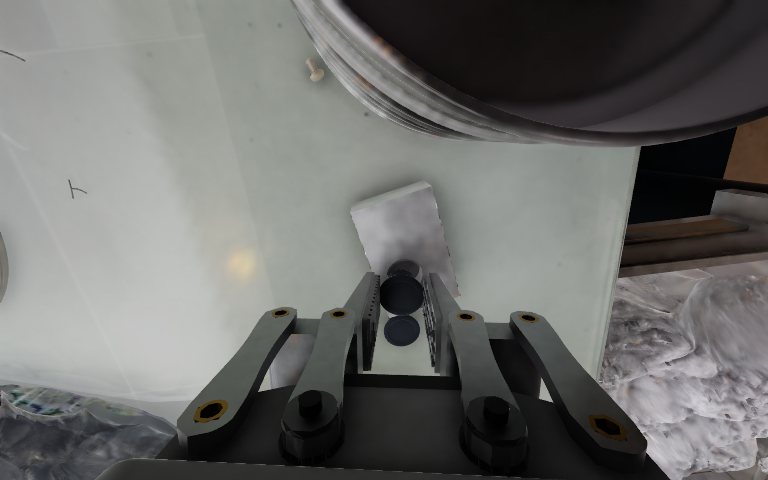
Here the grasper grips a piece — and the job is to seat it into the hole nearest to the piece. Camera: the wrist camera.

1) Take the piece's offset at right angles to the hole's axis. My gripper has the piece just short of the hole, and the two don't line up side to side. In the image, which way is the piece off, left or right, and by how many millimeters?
Left, 2.9 mm
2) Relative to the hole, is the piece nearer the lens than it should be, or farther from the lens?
Farther
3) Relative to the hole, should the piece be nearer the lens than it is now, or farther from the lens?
Nearer
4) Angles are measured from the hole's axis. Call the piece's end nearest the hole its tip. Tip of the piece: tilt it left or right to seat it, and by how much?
Left by 7°
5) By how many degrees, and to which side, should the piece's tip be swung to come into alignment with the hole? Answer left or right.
7 degrees, left
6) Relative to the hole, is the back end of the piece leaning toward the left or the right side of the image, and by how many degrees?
Toward the left side, 7 degrees
